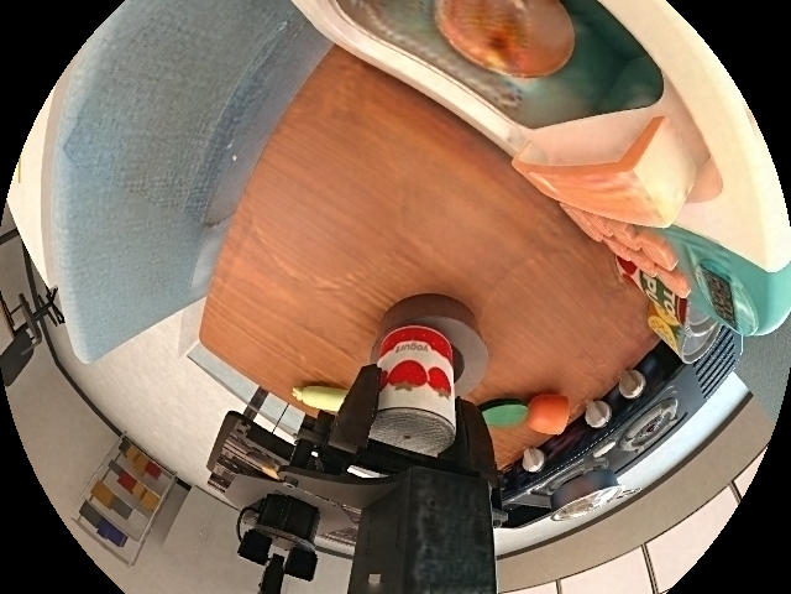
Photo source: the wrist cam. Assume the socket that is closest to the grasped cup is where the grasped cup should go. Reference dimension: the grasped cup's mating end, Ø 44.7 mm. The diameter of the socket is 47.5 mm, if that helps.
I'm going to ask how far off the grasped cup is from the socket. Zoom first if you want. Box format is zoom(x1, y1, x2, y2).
zoom(330, 280, 550, 500)
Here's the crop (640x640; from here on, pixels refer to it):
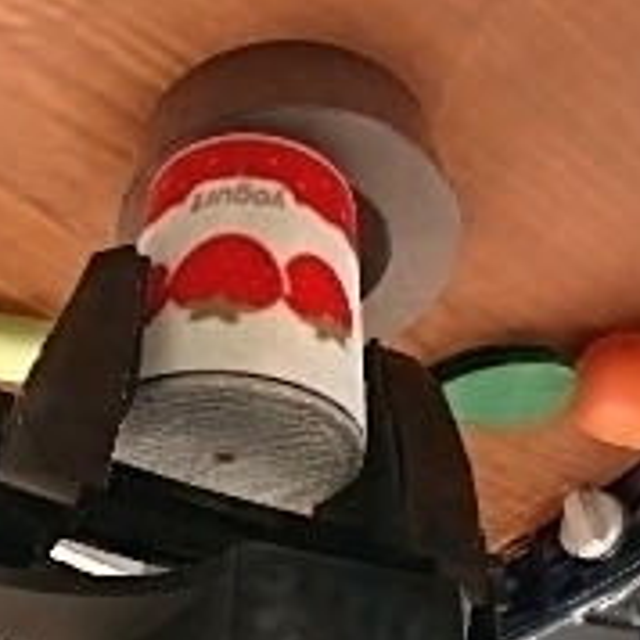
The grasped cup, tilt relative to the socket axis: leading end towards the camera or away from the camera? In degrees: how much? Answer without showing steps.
towards, 4°
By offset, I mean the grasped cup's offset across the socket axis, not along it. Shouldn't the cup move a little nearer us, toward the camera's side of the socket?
No
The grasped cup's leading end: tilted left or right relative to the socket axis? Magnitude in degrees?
right, 2°
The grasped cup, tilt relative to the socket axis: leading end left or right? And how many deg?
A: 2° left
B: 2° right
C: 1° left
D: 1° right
B
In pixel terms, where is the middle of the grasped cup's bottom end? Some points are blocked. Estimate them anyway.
(250, 212)
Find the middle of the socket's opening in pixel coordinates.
(289, 255)
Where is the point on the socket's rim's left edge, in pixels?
(187, 255)
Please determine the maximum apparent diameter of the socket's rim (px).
204 px
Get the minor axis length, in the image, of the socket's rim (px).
153 px
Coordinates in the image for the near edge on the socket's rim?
(290, 172)
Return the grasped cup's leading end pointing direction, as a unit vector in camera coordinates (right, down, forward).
[0.12, -0.52, 0.85]
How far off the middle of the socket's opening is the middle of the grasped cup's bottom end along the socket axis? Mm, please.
4.5 mm
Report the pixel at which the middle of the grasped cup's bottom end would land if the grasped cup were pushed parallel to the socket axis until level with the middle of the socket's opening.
(251, 200)
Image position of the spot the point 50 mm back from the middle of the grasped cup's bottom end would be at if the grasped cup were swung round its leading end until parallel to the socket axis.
(244, 393)
